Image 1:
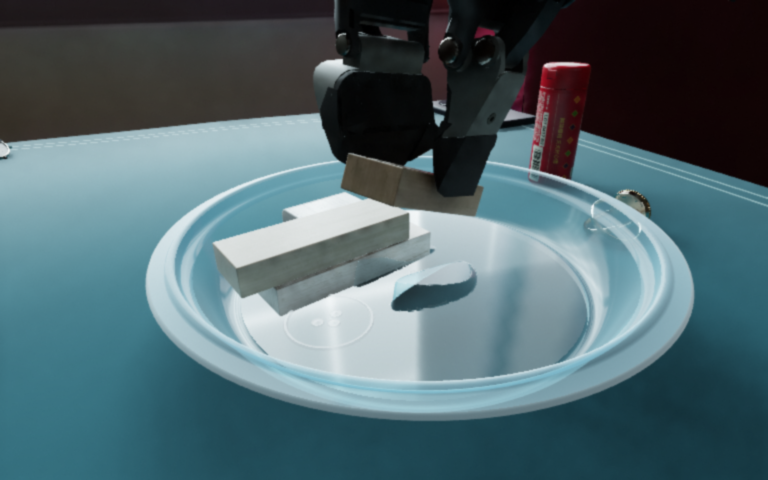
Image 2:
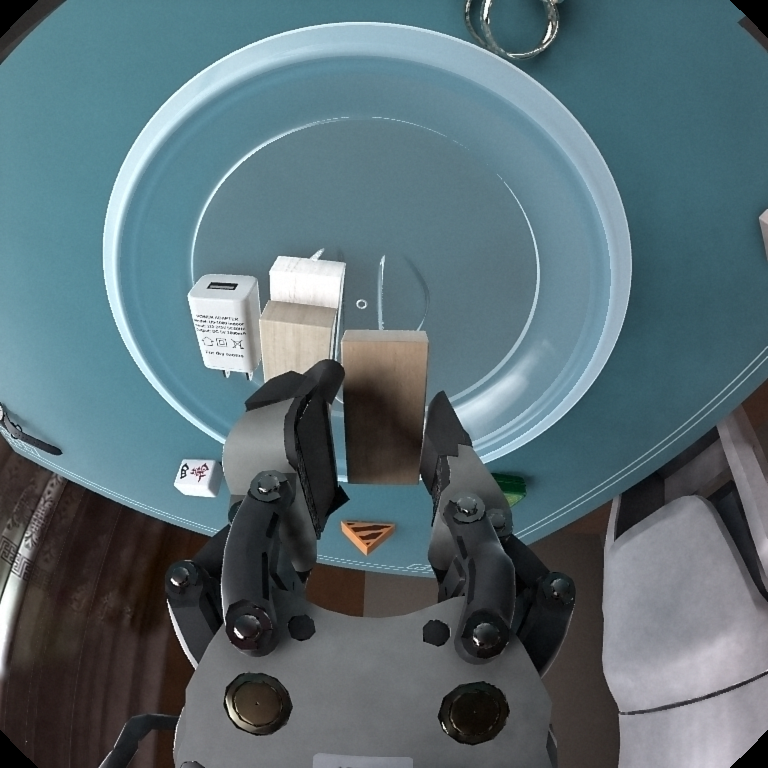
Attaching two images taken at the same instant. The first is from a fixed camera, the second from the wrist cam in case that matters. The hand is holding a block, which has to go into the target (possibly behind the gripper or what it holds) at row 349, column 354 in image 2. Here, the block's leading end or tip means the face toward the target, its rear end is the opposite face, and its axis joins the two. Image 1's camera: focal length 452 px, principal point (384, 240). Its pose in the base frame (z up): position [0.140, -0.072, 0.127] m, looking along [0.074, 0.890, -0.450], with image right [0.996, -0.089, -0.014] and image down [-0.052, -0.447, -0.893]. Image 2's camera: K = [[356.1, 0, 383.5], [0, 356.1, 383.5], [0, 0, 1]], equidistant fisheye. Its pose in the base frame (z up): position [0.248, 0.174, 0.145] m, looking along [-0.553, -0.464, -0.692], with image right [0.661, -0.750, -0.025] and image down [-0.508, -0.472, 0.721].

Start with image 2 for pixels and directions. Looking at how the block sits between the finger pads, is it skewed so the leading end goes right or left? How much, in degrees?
0 deg
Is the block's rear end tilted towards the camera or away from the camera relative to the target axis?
towards
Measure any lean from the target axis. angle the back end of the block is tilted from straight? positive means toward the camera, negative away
+22°
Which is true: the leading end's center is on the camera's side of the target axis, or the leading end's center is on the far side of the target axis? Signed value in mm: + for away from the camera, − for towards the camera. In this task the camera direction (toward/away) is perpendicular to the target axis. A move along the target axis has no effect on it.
13
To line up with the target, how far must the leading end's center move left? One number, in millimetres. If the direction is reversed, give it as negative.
14
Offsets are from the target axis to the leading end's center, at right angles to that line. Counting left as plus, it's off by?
-14 mm
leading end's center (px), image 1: (412, 203)
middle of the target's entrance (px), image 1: (411, 220)
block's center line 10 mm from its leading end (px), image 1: (418, 180)
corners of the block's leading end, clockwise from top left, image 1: (339, 188), (426, 201), (475, 217), (393, 207)
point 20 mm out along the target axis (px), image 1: (411, 180)
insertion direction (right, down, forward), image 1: [0.01, 0.89, 0.45]
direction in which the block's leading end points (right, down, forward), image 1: [-0.25, 0.95, 0.18]
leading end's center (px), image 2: (384, 403)
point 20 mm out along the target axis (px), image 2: (349, 385)
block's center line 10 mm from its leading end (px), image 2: (384, 415)
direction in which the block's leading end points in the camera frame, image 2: [0.02, -0.41, 0.91]
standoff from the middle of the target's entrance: 16 mm
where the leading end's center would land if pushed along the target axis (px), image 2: (385, 374)
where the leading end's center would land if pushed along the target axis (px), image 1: (411, 237)
